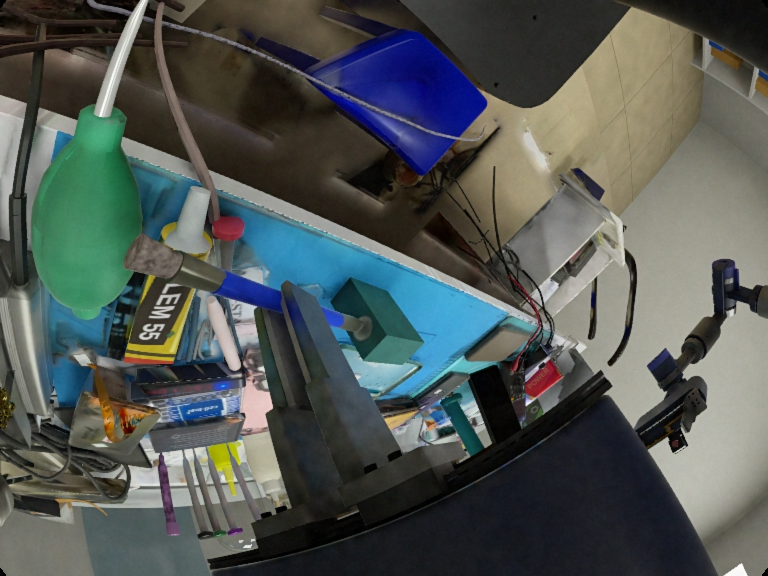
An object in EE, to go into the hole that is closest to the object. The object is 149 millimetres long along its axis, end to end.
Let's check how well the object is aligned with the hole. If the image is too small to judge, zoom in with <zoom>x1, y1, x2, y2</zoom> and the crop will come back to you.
<zoom>300, 270, 400, 370</zoom>
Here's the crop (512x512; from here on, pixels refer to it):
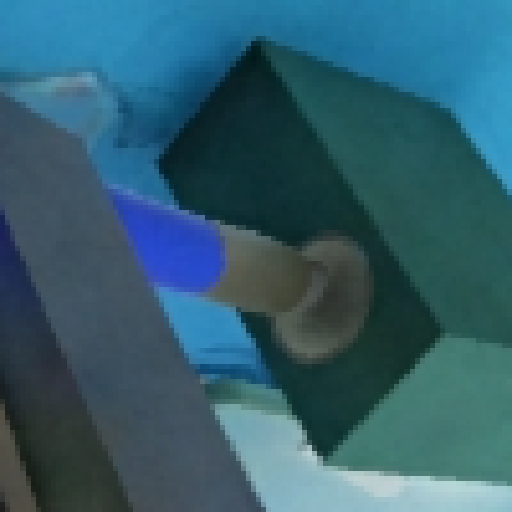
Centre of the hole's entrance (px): (319, 297)
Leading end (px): (298, 287)
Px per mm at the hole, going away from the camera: 5.9
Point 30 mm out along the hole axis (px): (137, 257)
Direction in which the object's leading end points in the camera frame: [0.36, 0.23, 0.90]
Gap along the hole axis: 1.8 mm
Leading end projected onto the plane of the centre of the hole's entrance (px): (308, 289)
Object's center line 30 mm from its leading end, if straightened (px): (115, 244)
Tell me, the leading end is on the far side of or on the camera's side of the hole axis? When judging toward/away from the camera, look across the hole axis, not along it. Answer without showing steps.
Far side
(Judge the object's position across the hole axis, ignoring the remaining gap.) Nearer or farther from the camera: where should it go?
nearer
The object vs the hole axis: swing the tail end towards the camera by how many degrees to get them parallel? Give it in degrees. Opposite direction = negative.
-18
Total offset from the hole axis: 2.2 mm
